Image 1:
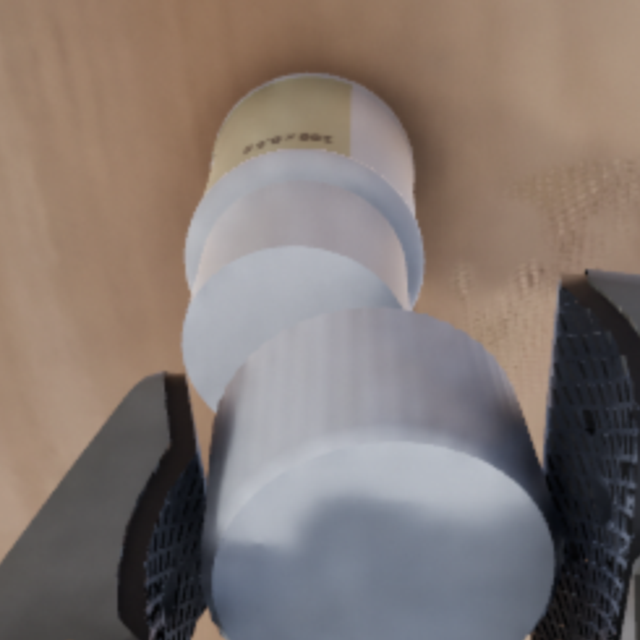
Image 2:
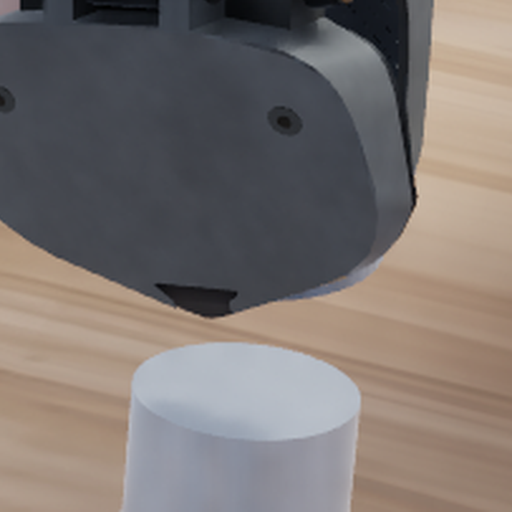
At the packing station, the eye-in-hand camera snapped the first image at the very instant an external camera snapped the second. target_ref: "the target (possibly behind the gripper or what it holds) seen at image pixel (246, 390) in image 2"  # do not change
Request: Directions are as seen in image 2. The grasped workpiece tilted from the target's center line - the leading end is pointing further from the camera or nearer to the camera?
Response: Further
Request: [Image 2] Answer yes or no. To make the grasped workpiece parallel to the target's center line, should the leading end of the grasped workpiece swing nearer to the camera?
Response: Yes
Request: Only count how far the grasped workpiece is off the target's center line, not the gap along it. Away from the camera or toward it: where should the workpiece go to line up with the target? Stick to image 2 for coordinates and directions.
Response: Away from it
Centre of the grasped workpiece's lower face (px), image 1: [368, 444]
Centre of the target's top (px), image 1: [297, 350]
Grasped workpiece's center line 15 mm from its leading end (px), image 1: [378, 525]
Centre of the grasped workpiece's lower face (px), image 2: [250, 239]
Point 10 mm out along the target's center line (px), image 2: [252, 324]
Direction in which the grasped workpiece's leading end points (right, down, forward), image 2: [-0.07, 0.91, 0.41]
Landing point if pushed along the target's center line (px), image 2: [234, 419]
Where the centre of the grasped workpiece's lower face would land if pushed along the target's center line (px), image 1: [366, 330]
